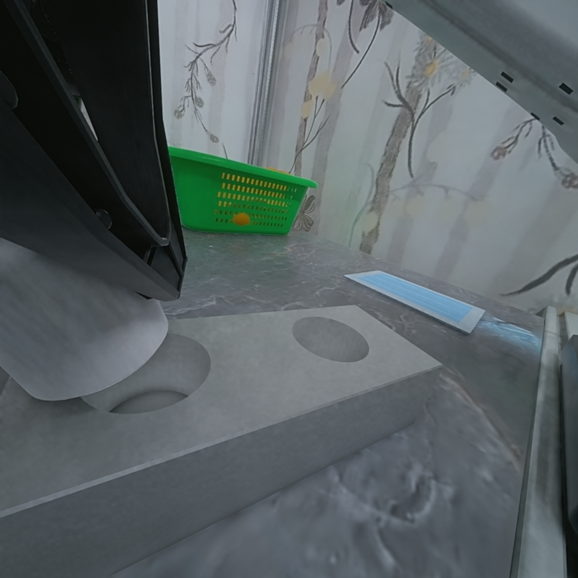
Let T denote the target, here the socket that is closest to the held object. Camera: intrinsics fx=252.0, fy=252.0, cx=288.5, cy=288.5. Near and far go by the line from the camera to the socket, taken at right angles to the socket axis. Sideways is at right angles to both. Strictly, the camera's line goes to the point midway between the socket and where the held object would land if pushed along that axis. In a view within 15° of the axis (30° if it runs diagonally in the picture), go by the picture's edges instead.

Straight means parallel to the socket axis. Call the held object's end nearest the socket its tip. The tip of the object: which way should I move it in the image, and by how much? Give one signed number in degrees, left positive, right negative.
20°

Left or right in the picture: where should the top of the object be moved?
Right

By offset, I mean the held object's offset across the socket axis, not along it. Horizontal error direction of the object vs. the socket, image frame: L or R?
L
